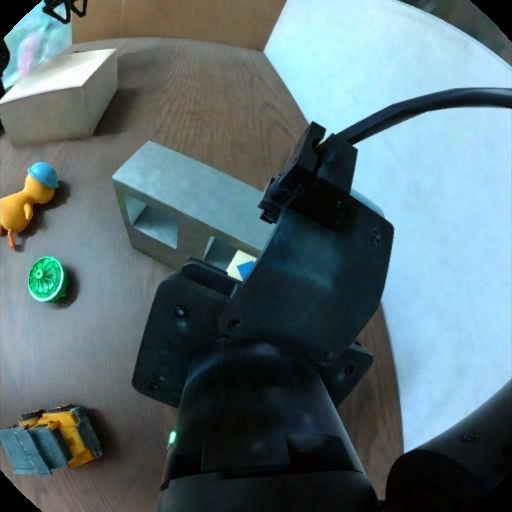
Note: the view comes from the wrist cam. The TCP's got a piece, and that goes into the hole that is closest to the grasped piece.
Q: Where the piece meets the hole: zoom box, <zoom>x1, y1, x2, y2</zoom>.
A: <zoom>170, 200, 360, 390</zoom>
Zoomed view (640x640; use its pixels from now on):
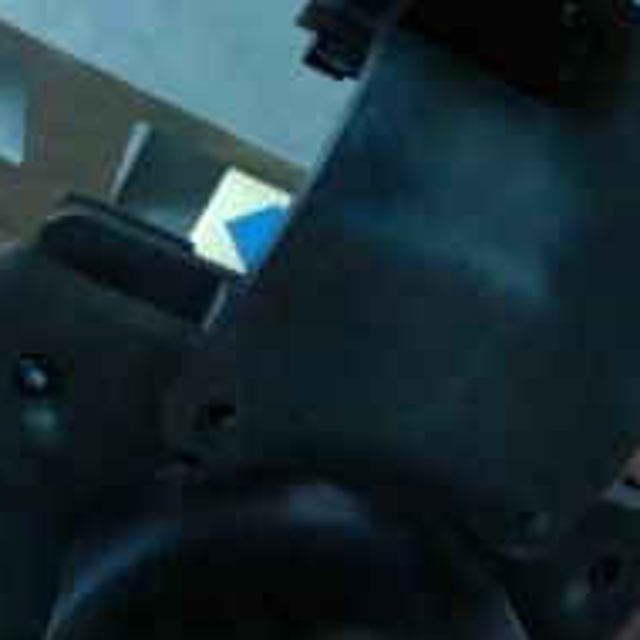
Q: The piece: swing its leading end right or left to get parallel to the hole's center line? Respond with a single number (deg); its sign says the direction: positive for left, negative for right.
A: 0
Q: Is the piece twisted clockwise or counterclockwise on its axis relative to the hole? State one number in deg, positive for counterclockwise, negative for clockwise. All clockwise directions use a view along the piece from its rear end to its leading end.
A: 1
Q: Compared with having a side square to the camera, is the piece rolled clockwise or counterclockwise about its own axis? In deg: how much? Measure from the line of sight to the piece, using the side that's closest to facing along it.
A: 11 degrees clockwise
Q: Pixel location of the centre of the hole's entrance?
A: [215, 215]
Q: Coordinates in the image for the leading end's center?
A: [300, 250]
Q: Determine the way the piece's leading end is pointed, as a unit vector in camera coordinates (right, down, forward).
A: [0.32, -0.83, 0.46]
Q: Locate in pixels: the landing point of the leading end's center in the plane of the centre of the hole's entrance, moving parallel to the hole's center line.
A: [301, 246]
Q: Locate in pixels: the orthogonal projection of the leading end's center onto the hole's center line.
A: [213, 218]
